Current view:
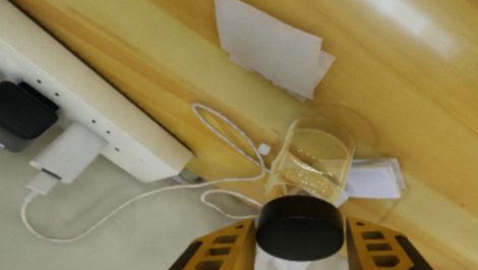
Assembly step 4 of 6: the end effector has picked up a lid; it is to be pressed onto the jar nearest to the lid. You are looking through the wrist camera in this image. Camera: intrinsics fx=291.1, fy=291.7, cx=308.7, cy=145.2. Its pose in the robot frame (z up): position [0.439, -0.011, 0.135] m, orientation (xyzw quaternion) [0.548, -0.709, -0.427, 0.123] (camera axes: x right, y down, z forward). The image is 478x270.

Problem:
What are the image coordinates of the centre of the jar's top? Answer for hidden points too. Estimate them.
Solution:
[298, 203]

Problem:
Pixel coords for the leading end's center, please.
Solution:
[300, 219]

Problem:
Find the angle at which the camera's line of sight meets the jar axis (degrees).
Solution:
63.9

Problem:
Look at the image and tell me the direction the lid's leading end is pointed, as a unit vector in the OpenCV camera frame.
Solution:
[0.02, -0.70, 0.72]

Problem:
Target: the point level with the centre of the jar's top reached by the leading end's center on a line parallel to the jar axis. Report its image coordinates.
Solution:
[306, 202]

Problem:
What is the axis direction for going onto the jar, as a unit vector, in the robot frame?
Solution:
[0.00, 0.00, -1.00]

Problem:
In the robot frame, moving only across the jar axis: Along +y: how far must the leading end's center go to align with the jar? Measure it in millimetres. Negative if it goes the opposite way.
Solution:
6.6

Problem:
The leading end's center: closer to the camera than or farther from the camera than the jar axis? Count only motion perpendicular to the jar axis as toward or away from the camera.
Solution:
Closer

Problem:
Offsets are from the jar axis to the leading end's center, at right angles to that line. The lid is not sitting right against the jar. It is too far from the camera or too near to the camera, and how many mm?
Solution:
Too near to the camera, by 4.8 mm.

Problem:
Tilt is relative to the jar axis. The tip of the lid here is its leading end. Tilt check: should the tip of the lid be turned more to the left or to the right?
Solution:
right

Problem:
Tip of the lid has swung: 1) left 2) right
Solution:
1

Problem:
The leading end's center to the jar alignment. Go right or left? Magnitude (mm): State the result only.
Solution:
4.7 mm left

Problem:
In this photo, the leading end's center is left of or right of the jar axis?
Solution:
Right

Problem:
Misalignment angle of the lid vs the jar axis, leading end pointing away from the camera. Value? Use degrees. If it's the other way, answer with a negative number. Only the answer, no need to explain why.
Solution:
9.5

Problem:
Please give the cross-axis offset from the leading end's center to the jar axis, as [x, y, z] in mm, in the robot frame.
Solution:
[-1.4, 6.6, 0.0]

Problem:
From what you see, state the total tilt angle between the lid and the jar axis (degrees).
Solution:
17.3
